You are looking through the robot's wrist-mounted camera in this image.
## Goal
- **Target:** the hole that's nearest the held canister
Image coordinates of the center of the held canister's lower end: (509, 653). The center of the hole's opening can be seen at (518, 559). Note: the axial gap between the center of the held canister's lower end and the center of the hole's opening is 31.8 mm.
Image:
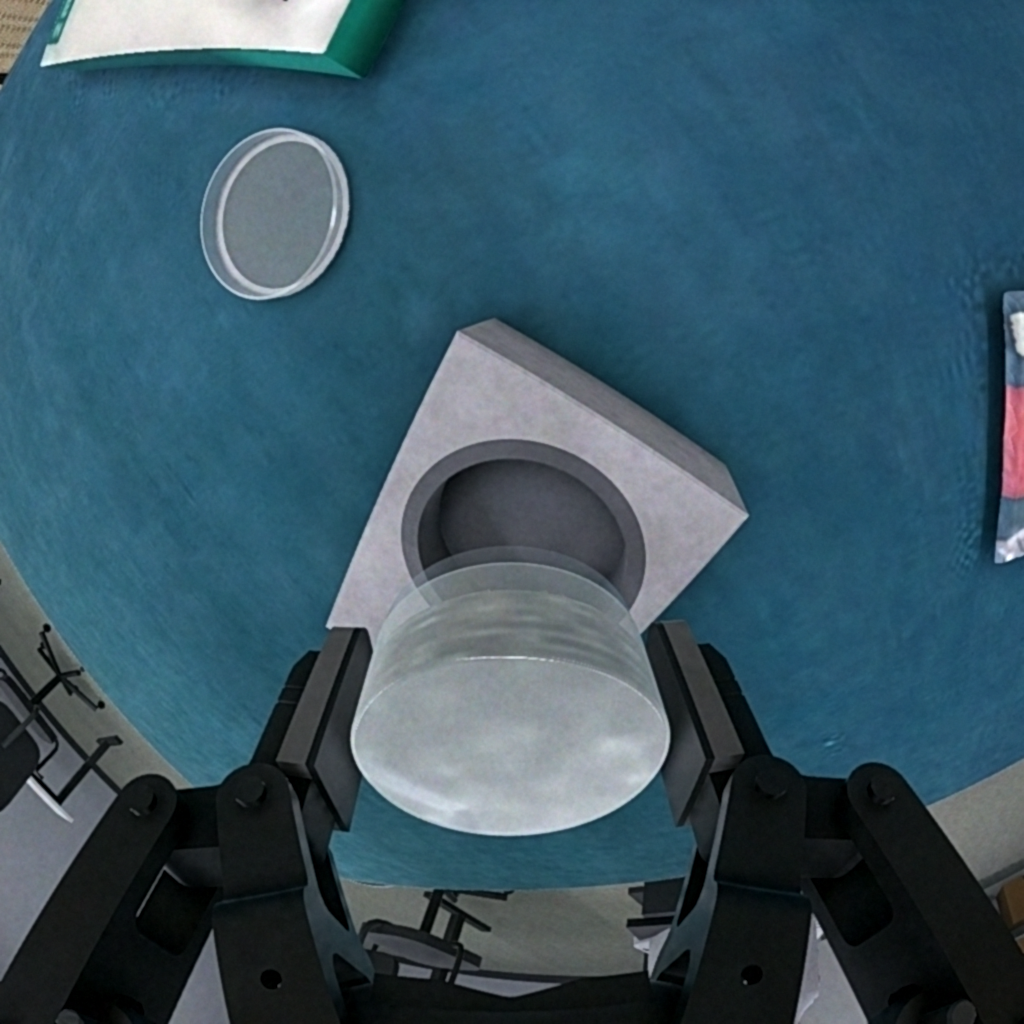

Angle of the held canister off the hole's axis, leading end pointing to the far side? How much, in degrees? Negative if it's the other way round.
+3
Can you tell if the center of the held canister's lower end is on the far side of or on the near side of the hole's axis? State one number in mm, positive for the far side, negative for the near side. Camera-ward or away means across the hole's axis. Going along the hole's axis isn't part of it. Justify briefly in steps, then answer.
Leading end at (509, 653), hole at (518, 559)
Gap along the axis ≈ 31.8 mm
Pushed straight in, it lands at (534, 575)
Its miss has a component of 9.5 px to the far side
Scale that way ≈ 3.04 px/mm
Offset = 9.5 / 3.04 = 3.1 mm
=> +3.1
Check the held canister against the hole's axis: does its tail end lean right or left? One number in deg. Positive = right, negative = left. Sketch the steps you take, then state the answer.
Leading end at (509, 653)
30 mm back along its center line: (510, 765)
If it were straight, that would be at (472, 762)
The difference has a component of 36.5 px right
At about 5.61 px/mm, that's 36.5 / 5.61 = 6.5 mm
Its tail end leans asin(6.5 / 30) = 13° that way, so its leading end points left
=> +13
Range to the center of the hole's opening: 13.5 cm
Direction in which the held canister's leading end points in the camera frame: [-0.01, -0.45, 0.89]
